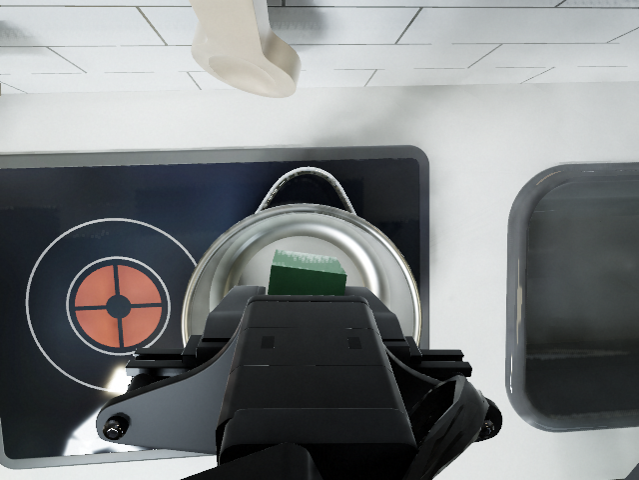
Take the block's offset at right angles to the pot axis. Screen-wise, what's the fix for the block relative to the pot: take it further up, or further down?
Take it further down on the screen.
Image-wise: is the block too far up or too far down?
Too far up
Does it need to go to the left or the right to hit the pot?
right
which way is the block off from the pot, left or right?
left
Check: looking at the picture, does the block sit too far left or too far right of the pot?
Too far left
